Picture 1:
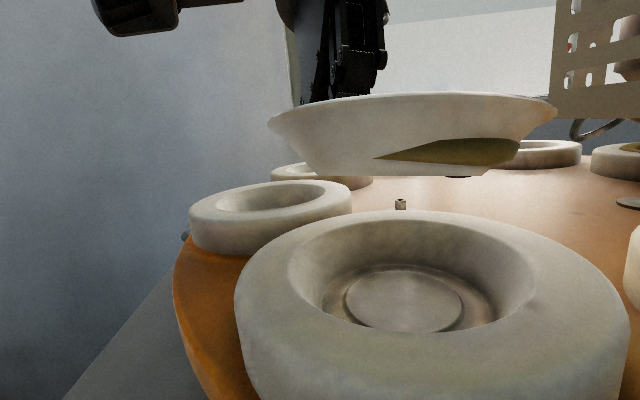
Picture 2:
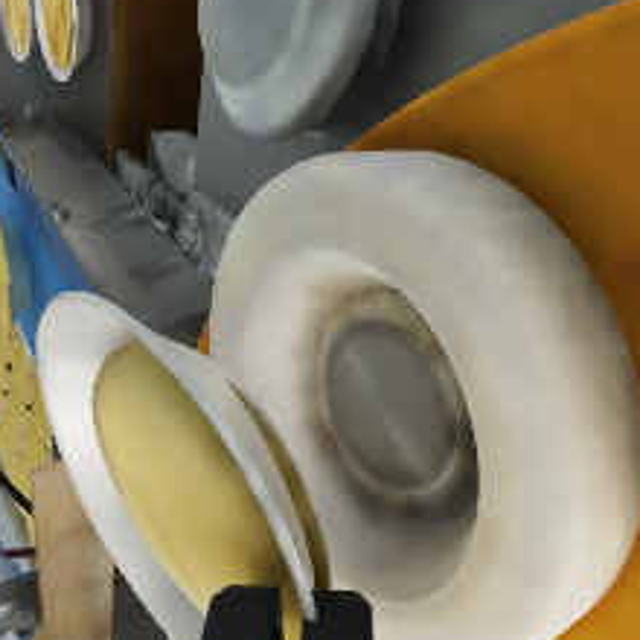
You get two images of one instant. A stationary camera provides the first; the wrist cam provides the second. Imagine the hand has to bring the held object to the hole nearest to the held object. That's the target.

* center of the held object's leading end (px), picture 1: (394, 175)
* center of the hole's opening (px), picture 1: (399, 256)
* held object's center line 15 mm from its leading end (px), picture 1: (395, 124)
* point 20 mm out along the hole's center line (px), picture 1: (397, 196)
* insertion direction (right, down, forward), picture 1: [0.10, 0.96, 0.26]
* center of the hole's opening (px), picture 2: (335, 430)
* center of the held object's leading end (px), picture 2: (222, 470)
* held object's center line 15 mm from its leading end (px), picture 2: (150, 514)
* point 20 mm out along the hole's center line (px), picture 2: (251, 459)
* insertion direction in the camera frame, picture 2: [0.81, -0.21, 0.54]
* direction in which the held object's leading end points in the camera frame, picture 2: [0.72, -0.40, 0.57]
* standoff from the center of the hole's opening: 26.5 mm
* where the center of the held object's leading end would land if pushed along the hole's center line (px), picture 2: (338, 431)
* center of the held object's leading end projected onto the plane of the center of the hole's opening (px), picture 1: (397, 255)
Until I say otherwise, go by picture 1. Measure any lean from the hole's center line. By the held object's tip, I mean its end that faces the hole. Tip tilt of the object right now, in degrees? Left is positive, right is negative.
+3°
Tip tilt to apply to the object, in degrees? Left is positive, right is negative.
-3°
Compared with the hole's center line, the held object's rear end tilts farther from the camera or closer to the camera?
farther
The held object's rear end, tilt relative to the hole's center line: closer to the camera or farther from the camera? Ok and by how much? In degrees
farther, 11 degrees
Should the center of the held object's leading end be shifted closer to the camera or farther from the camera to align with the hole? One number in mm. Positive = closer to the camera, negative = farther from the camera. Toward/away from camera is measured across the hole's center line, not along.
0.5
